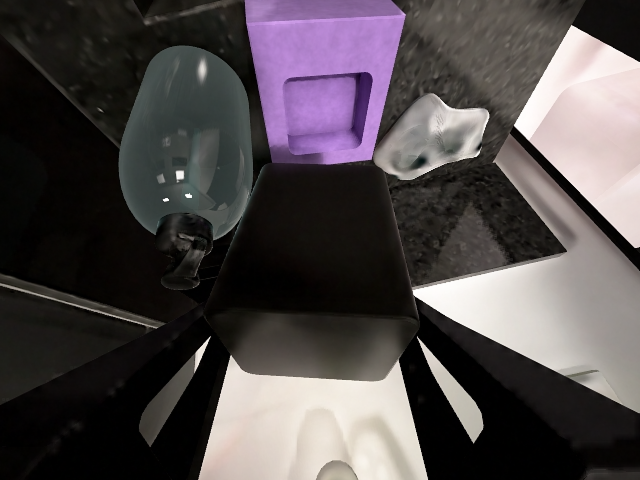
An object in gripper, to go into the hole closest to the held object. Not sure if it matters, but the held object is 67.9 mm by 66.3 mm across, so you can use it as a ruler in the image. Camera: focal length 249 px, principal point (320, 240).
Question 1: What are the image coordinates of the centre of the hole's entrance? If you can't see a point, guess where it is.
(327, 118)
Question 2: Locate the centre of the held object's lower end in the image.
(322, 212)
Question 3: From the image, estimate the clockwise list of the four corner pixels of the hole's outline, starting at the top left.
(281, 78), (374, 71), (360, 148), (289, 155)
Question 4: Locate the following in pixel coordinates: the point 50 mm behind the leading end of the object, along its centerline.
(317, 279)
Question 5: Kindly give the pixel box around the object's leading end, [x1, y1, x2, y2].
[258, 161, 387, 249]
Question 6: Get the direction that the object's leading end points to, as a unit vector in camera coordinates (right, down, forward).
[0.05, -0.72, 0.69]
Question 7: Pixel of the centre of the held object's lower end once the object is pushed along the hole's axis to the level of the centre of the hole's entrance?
(300, 120)
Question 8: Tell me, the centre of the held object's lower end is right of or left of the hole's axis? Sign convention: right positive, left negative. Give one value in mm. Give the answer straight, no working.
-21.8
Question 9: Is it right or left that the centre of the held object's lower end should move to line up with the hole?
right
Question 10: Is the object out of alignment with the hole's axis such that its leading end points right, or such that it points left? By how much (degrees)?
right, 10°
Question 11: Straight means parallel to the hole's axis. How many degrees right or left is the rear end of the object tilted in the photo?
10° left.
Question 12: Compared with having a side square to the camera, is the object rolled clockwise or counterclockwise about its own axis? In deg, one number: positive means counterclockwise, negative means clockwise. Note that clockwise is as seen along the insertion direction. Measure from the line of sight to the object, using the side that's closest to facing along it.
3
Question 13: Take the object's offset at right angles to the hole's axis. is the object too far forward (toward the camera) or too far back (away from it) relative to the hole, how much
too far forward, 5.9 mm
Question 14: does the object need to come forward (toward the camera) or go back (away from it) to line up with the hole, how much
back, 5.9 mm
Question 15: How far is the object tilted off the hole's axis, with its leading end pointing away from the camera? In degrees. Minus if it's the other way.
15
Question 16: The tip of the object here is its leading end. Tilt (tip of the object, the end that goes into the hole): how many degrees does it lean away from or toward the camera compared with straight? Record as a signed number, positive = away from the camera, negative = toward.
15°
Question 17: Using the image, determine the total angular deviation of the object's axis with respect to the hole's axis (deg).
18°
